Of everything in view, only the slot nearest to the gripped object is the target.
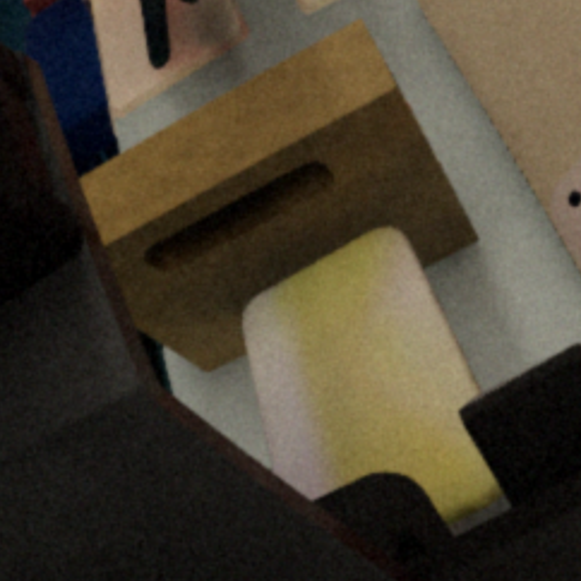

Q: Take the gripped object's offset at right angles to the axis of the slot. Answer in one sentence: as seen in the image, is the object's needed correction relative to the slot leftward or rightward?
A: Its needed correction is leftward.
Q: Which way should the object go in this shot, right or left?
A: It should go left.
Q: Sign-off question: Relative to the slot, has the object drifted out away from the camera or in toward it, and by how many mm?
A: Out away from the camera, 17.6 mm
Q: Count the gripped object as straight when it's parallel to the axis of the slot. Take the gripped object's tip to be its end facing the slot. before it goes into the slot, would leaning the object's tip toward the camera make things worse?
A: no
